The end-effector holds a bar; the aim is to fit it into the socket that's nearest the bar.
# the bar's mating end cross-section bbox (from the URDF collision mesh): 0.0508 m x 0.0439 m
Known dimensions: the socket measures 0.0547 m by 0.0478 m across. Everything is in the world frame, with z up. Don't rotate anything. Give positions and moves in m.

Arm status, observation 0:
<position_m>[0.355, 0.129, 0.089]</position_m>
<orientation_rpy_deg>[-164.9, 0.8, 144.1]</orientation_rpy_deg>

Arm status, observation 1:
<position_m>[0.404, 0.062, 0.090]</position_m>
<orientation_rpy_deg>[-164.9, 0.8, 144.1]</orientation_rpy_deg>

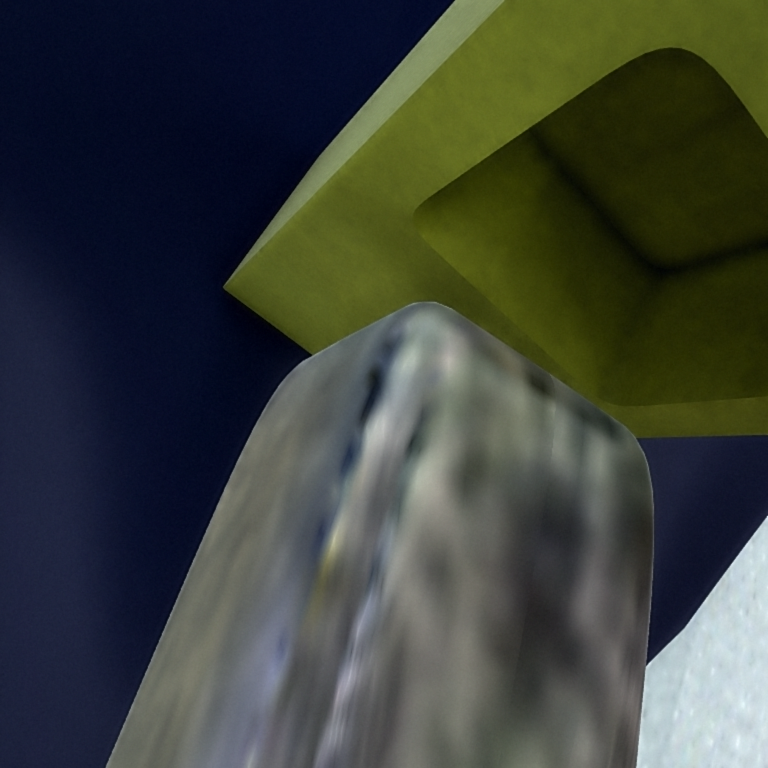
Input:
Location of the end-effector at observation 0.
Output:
[0.355, 0.129, 0.089]
